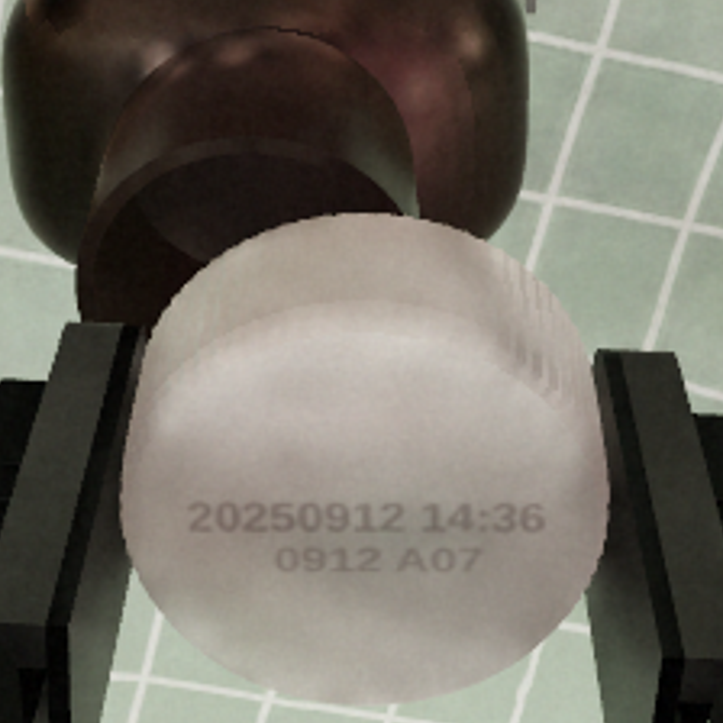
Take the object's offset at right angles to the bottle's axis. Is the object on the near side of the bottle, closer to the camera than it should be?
No
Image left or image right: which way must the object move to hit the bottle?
Image left
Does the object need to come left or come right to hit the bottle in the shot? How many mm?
Left, 11.4 mm
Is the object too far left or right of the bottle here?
right
